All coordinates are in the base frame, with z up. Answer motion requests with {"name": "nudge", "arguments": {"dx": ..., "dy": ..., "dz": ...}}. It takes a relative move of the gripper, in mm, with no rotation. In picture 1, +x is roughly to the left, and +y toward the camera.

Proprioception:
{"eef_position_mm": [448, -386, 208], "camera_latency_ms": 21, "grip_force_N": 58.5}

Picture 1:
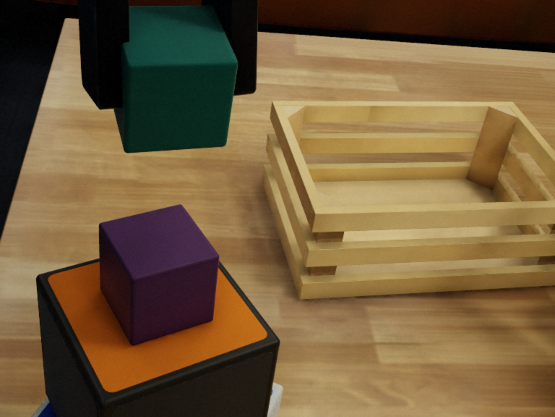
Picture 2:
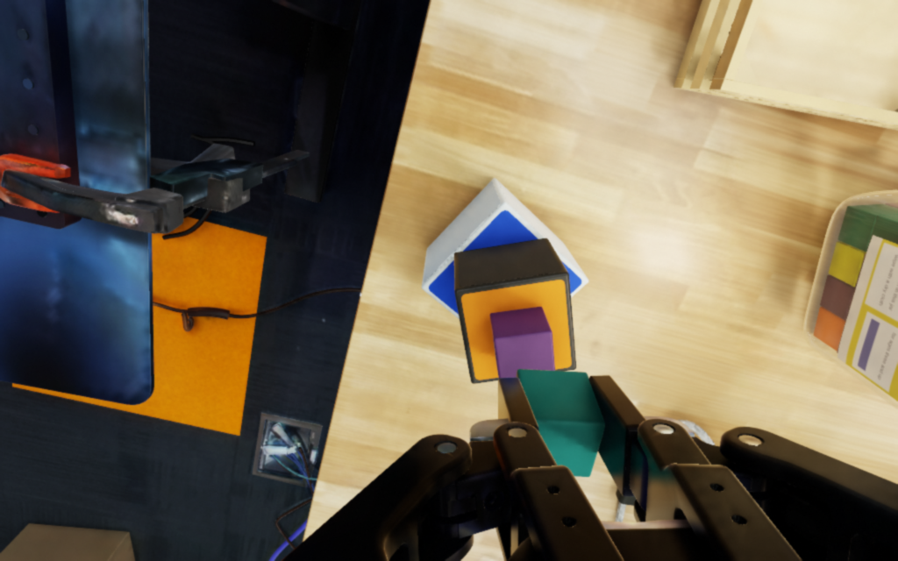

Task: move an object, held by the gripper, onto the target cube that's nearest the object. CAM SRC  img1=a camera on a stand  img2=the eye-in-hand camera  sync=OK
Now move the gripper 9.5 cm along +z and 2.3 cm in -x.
{"name": "nudge", "arguments": {"dx": -23, "dy": 0, "dz": 95}}
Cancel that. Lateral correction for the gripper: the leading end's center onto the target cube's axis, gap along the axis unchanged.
{"name": "nudge", "arguments": {"dx": 1, "dy": 6, "dz": 0}}
